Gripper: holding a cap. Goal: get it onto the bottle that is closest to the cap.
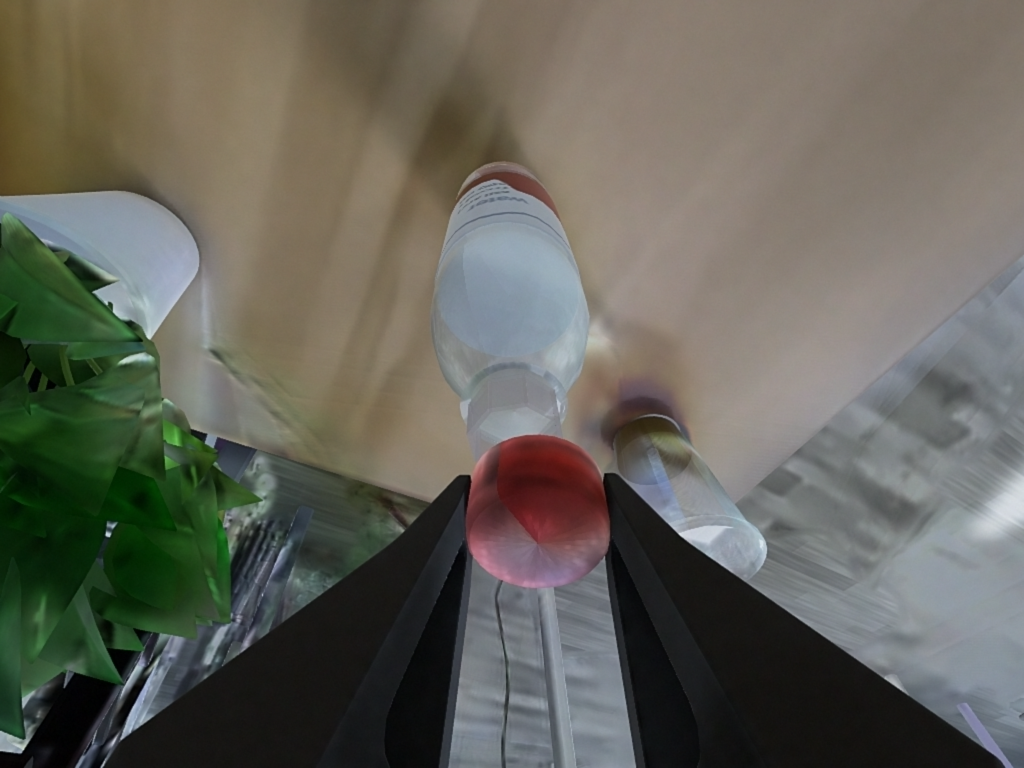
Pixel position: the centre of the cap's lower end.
[537, 487]
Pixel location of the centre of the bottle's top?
[515, 441]
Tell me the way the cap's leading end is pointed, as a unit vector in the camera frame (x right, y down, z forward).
[0.03, -0.51, 0.86]
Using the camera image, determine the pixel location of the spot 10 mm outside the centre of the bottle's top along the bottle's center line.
[517, 468]
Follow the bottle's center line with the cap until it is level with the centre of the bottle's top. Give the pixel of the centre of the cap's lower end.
[532, 441]
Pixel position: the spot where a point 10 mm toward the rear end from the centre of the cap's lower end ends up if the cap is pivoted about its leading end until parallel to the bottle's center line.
[540, 521]
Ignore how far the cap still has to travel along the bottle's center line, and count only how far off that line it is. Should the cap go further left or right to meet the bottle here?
left
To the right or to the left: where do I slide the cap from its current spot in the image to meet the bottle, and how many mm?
To the left, 5 mm
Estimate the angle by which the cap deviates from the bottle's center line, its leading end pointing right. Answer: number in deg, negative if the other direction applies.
3
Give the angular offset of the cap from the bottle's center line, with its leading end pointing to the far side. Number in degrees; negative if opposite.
5
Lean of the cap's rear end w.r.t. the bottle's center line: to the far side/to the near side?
near side
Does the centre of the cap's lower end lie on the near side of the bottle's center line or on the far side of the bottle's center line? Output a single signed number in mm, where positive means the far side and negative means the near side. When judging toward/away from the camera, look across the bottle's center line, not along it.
0
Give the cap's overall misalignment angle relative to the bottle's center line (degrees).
6
